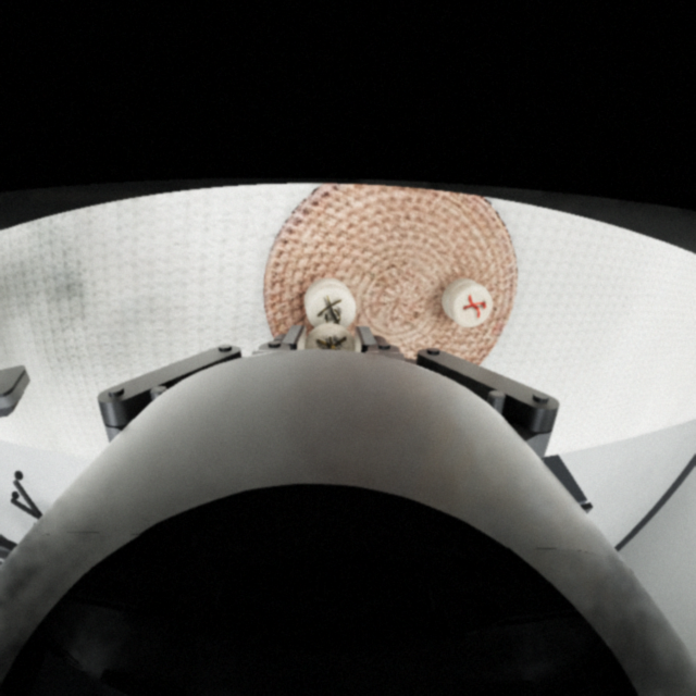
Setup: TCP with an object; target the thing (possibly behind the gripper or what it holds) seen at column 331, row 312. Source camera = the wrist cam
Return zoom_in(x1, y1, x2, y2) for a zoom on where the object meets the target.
zoom_in(250, 250, 430, 430)
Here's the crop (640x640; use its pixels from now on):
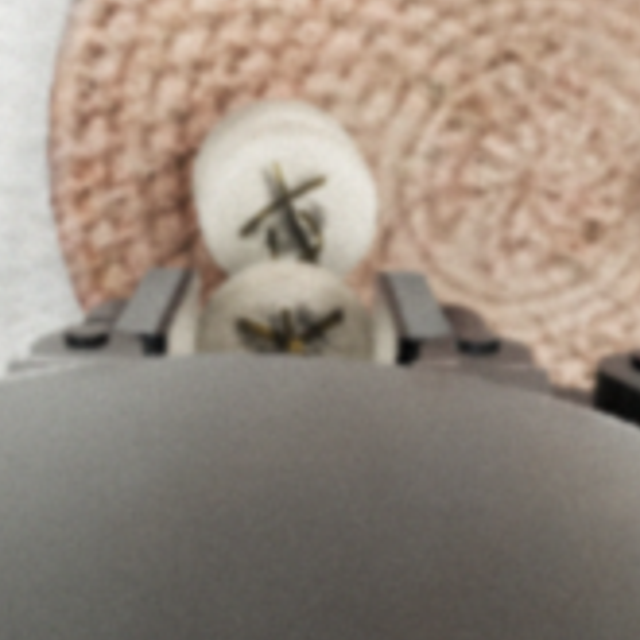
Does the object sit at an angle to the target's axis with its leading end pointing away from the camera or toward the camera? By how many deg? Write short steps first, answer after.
If it were straight, the object would be seen about 30° from end-on
It's seen about 16° from end-on
Its tail end leans 30 - 16 = 14° toward the camera, so its leading end points away from the camera
Answer: Away, 14 deg
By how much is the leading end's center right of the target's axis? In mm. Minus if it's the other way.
-2.8
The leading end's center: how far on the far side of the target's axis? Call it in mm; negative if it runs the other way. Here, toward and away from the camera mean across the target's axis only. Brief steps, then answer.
Leading end at [285, 345], target at [289, 221]
Gap along the axis ≈ 8.4 mm
Pushed straight on, it lands at [282, 317]
Its miss has a component of 94.8 px away from the camera
Scale that way ≈ 6.05 px/mm
Offset = 94.8 / 6.05 = 15.7 mm
Answer: 15.7
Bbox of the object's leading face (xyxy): [196, 259, 373, 428]
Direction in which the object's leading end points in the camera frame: [-0.04, -0.29, 0.96]
